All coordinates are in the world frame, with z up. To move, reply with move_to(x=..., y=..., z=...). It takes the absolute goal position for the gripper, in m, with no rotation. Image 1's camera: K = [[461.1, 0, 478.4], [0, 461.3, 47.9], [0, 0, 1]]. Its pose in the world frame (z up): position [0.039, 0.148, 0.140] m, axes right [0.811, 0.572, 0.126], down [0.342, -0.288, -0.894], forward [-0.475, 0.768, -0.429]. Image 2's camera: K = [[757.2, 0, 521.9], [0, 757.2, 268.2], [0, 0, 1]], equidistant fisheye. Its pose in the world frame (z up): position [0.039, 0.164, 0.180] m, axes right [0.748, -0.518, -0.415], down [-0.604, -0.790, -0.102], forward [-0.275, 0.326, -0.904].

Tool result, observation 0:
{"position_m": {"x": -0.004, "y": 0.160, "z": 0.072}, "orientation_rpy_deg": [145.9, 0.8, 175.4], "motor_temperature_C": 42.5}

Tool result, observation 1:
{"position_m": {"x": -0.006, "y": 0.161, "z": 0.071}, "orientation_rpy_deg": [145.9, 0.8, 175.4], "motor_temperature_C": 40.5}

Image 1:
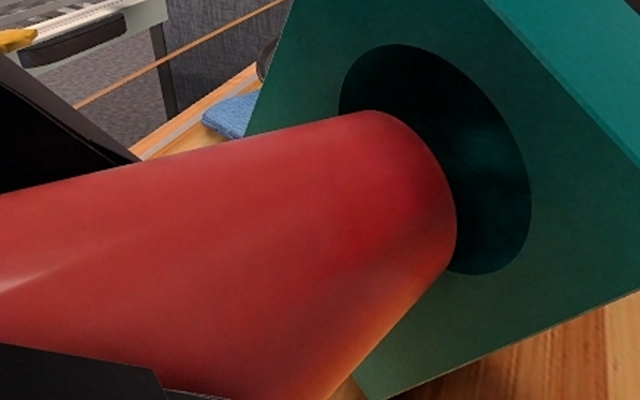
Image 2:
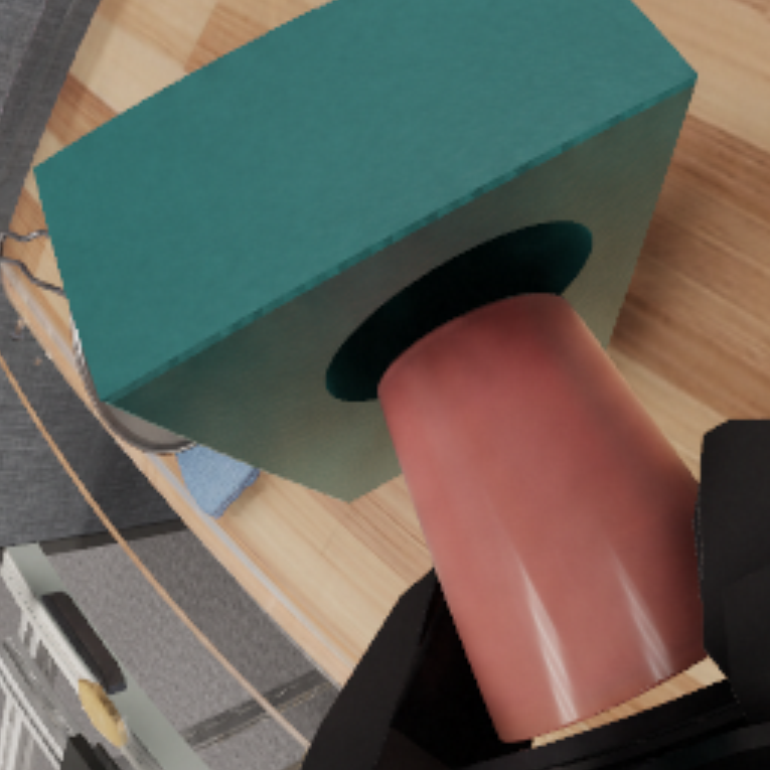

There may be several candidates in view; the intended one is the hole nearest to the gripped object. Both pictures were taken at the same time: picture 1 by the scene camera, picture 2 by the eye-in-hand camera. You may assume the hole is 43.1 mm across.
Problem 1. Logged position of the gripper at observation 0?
{"x": -0.004, "y": 0.160, "z": 0.072}
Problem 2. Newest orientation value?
[145.9, 0.8, 175.4]
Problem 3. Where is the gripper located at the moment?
{"x": -0.006, "y": 0.161, "z": 0.071}
